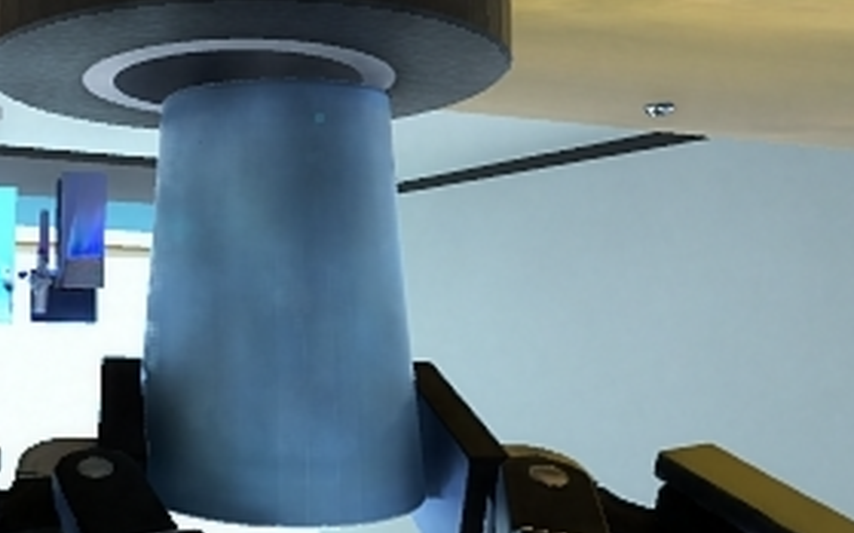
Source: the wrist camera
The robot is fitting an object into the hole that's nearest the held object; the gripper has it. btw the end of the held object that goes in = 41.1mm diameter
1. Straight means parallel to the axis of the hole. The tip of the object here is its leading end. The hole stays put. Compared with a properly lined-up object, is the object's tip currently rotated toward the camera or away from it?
The tip is rotated 4° toward the camera.
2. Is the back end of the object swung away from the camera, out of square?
Yes
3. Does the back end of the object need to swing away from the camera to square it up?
No
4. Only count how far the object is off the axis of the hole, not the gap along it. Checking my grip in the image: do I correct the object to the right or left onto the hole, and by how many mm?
Left, 6.3 mm
